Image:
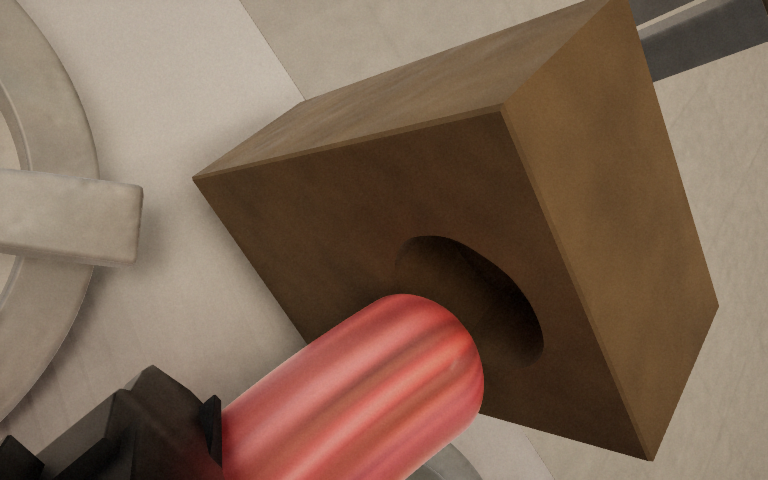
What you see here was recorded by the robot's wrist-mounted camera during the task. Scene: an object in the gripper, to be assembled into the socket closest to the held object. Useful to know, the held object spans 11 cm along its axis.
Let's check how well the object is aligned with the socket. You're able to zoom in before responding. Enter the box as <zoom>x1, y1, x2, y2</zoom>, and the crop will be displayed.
<zoom>290, 100, 670, 480</zoom>
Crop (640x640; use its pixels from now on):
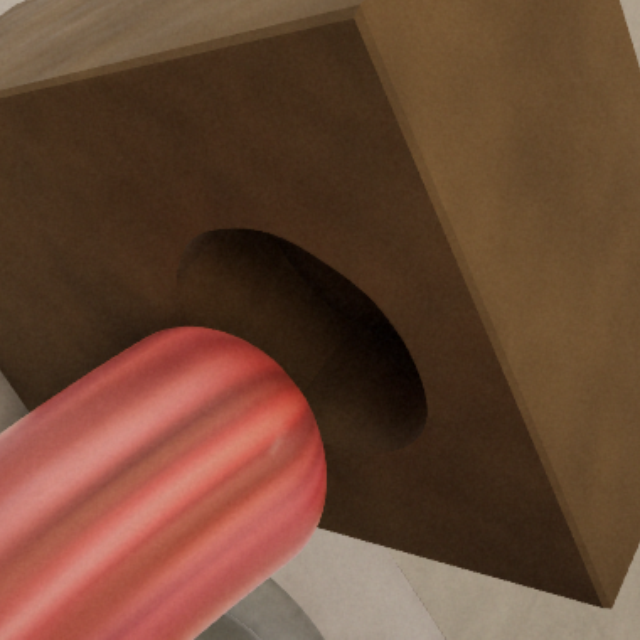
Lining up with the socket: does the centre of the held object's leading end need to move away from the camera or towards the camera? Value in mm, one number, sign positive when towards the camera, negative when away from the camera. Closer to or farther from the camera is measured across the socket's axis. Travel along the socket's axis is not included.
2
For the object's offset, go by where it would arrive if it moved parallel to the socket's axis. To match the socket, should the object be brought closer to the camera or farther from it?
Closer
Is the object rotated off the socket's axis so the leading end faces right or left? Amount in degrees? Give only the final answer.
4 degrees right
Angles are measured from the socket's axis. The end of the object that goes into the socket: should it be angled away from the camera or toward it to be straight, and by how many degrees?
Away from the camera, 12°
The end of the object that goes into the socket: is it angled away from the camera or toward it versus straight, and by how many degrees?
Toward the camera, 12°
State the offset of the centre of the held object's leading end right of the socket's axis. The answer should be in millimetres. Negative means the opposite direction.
0
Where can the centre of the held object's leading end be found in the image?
(272, 369)
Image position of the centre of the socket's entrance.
(293, 345)
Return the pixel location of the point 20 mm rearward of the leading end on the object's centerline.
(140, 510)
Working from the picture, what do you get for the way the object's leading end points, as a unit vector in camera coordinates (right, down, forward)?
[0.69, -0.65, 0.33]
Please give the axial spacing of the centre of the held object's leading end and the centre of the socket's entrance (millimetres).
3
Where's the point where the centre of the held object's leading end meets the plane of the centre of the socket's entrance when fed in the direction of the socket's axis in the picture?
(287, 350)
